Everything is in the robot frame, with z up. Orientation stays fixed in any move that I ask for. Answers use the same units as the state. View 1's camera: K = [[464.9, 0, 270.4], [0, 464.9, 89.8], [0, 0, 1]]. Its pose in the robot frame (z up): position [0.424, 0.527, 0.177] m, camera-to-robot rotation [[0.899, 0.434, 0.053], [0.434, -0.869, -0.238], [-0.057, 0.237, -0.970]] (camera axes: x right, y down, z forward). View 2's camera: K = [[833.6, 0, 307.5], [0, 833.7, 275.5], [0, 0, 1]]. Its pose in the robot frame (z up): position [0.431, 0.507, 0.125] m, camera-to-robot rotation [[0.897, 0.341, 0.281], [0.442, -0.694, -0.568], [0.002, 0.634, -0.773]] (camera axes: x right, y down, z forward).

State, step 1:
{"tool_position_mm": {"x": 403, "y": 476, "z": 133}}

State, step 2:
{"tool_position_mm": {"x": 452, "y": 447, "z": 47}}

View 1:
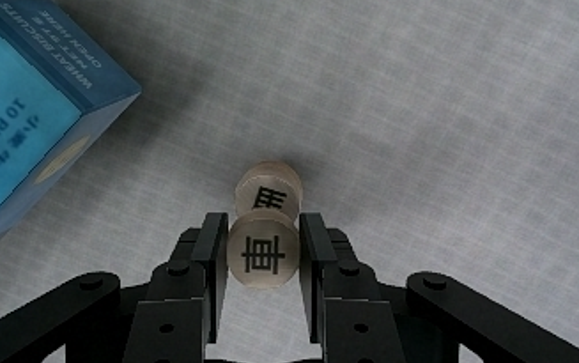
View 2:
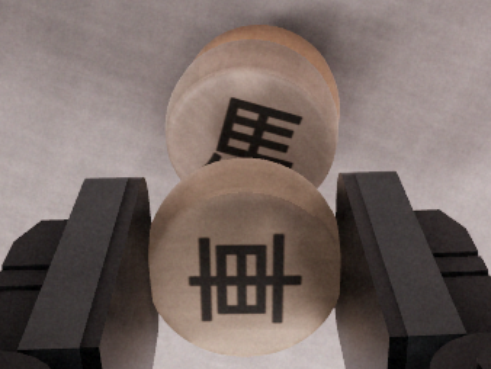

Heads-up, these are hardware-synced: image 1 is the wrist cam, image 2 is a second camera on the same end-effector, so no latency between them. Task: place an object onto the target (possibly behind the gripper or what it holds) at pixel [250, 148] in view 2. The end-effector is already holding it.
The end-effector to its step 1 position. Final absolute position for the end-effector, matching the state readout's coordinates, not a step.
{"x": 403, "y": 476, "z": 133}

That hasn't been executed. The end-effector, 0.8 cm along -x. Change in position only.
{"x": -8, "y": 0, "z": 0}
